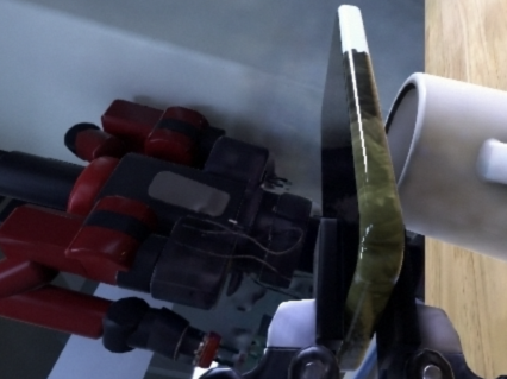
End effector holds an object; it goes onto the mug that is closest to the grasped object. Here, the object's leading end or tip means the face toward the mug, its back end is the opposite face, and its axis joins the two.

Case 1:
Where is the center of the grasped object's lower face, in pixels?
[361, 151]

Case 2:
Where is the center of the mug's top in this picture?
[392, 144]

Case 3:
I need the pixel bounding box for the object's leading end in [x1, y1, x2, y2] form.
[340, 2, 416, 376]

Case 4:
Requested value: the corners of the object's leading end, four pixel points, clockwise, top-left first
[361, 2], [416, 249], [360, 376], [340, 115]

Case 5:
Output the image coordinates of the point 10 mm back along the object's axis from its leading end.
[337, 149]

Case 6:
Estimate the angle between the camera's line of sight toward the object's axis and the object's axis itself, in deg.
79 deg

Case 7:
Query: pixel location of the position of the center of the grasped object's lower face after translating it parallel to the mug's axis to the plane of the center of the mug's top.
[394, 161]

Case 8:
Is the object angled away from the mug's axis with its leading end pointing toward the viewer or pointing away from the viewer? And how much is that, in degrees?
away, 2 deg

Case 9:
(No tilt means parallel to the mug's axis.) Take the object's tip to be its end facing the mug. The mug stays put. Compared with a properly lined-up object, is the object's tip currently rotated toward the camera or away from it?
The tip is rotated 2° away from the camera.

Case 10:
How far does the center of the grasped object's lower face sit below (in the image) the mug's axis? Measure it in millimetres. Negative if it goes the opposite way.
6.9

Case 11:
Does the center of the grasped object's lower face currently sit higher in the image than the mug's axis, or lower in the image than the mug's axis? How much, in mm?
lower, 6.9 mm

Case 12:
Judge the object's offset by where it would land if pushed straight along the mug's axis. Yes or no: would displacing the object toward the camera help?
No

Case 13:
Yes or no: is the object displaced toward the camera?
Yes

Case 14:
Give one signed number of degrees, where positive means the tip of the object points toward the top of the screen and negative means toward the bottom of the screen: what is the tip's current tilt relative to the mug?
11

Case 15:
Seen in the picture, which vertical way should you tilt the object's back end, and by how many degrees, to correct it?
Up, 11°
